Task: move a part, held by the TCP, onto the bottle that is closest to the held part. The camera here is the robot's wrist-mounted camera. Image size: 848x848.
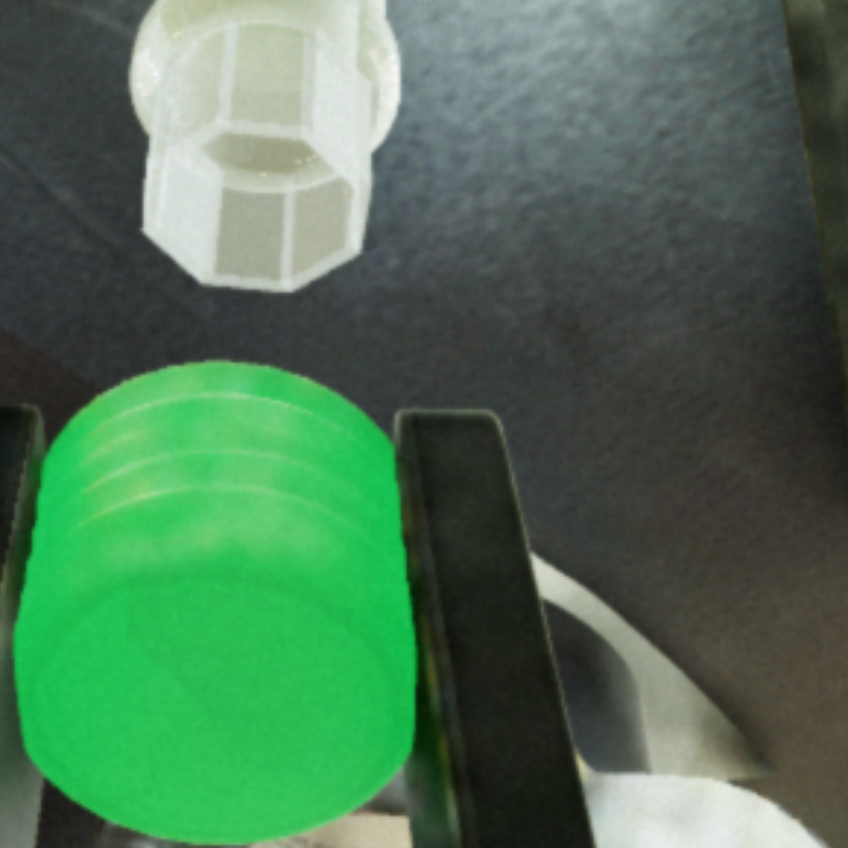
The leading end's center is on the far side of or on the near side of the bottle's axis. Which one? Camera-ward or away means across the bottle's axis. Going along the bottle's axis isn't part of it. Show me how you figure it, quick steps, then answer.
Leading end at (225, 496), bottle at (255, 208)
Gap along the axis ≈ 31.2 mm
Pushed straight on, it lands at (249, 193)
Its miss has a component of 14.7 px to the near side
Scale that way ≈ 8.9 px/mm
Offset = 14.7 / 8.9 = 1.7 mm
=> near side

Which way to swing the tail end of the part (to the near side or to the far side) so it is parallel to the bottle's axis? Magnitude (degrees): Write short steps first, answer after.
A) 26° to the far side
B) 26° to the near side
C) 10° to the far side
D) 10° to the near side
If it were straight, the part would be seen about 52° from end-on
It's seen about 42° from end-on
Its tail end leans 52 - 42 = 10° to the near side, so its leading end points to the far side
=> C

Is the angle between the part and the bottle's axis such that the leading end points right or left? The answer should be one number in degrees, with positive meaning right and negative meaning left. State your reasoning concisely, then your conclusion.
Leading end at (225, 496)
10 mm back along its center line: (219, 609)
If it were straight, that would be at (215, 626)
The difference has a component of 2.8 px right
At about 15.94 px/mm, that's 2.8 / 15.94 = 0.2 mm
Its tail end leans asin(0.2 / 10) = 1° that way, so its leading end points left
=> -1

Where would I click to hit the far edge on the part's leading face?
(215, 631)

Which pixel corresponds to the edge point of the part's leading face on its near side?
(236, 348)

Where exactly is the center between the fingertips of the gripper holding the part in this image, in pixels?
(218, 514)

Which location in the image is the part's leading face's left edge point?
(42, 484)

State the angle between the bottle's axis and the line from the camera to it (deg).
42°

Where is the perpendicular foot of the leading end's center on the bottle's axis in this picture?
(232, 512)
